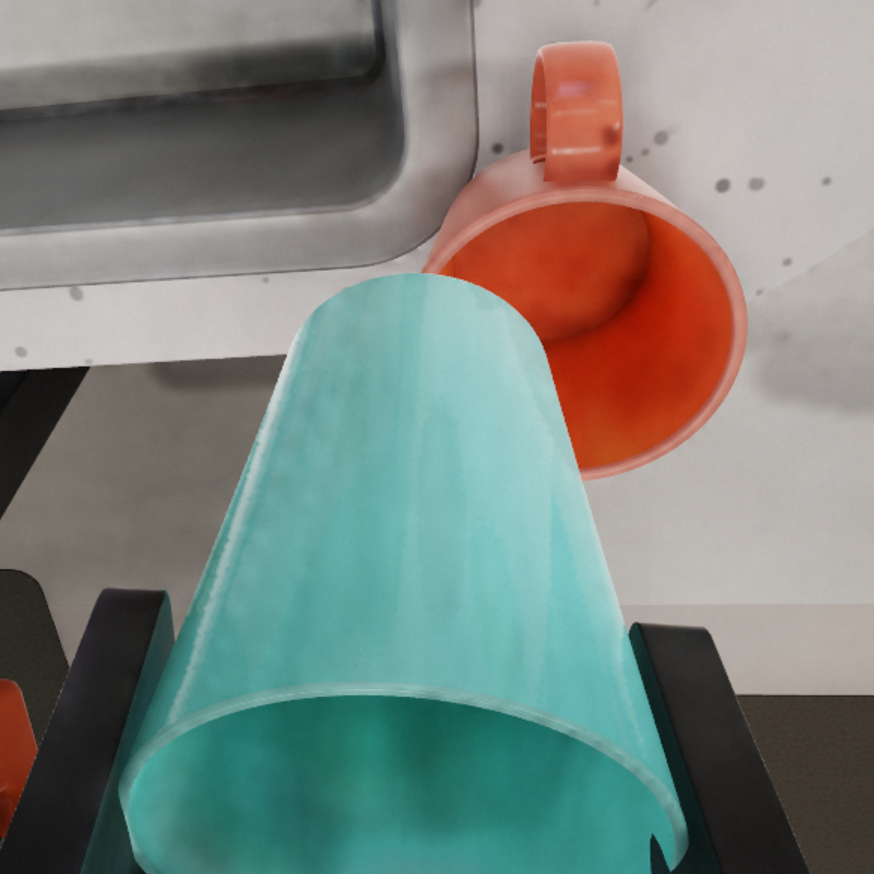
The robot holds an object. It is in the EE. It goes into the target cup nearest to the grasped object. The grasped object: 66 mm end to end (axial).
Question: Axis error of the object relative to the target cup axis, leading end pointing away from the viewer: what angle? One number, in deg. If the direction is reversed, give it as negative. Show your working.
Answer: If it were straight, the object would be seen about 32° from end-on
It's seen about 39° from end-on
Its back end leans 39 - 32 = 7° away from the viewer, so its leading end points toward the viewer
Answer: -7
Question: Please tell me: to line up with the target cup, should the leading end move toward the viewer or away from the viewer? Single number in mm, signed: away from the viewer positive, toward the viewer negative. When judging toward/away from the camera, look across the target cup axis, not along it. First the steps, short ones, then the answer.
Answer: Leading end at [416, 379], target cup at [571, 349]
Gap along the axis ≈ 28.7 mm
Pushed straight in, it lands at [420, 288]
Its miss has a component of 77.2 px toward the viewer
Scale that way ≈ 5.15 px/mm
Offset = 77.2 / 5.15 = 15.0 mm
Answer: +15.0
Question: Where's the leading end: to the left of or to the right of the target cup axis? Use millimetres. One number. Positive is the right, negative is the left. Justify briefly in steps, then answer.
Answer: Leading end at [416, 379], target cup at [571, 349]
Gap along the axis ≈ 28.7 mm
Pushed straight in, it lands at [420, 288]
Its miss has a component of 143.4 px to the left
Scale that way ≈ 5.94 px/mm
Offset = 143.4 / 5.94 = 24.1 mm
Answer: -24.1
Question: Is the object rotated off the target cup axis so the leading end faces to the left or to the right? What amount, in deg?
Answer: right, 1°
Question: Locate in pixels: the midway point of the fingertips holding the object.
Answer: [394, 657]
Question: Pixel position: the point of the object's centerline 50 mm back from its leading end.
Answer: [403, 693]
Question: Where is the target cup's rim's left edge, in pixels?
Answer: [414, 365]
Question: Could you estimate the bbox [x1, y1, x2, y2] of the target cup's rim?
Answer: [414, 202, 734, 474]
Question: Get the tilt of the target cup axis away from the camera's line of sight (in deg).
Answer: 31°
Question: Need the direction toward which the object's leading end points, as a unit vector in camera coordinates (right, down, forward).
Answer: [0.08, -0.60, 0.80]
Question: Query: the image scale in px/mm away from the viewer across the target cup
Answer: 5.0
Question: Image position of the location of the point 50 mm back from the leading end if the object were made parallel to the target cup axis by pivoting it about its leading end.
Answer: [404, 657]
